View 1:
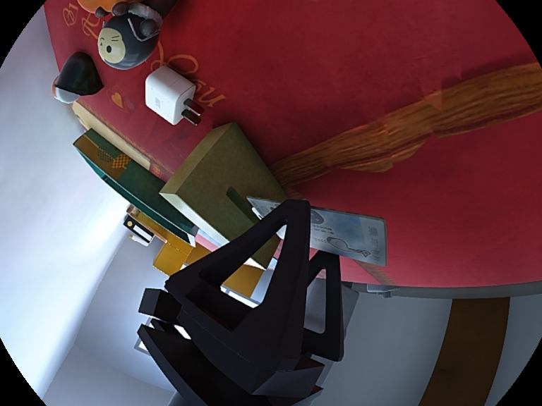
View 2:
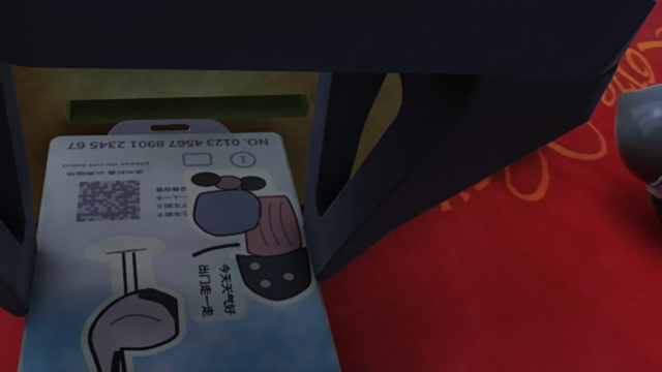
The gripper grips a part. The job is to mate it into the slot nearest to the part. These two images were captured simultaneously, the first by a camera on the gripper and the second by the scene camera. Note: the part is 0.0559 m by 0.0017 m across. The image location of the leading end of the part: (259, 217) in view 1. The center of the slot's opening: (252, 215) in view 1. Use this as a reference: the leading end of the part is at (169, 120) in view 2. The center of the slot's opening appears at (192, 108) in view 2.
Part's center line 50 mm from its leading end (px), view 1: (315, 231)
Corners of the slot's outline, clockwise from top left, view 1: (230, 185), (273, 232), (269, 240), (225, 193)
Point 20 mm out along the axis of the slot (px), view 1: (272, 218)
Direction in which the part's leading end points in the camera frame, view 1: [-0.74, -0.13, 0.66]
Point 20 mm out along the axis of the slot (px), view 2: (199, 162)
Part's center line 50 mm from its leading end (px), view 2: (178, 264)
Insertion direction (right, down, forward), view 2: [-0.21, -0.71, 0.67]
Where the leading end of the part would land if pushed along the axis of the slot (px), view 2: (169, 117)
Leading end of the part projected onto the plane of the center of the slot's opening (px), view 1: (258, 217)
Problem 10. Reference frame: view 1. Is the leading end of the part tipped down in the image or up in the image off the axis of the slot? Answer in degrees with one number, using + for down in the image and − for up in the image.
-4
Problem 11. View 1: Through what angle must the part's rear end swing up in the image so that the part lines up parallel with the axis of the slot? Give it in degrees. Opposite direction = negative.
4
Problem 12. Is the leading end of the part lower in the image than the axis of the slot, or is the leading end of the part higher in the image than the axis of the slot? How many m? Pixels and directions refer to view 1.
Lower, 0.0006 m
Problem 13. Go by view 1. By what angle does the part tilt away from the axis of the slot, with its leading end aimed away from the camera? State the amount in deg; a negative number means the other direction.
1
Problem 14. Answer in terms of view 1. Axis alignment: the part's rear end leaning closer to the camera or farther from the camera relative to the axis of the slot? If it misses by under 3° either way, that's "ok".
ok
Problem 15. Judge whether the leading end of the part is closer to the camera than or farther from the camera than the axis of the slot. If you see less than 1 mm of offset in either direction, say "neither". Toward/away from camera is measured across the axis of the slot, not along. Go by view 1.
Farther
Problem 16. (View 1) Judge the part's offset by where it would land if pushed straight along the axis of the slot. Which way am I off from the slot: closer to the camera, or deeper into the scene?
Deeper into the scene.
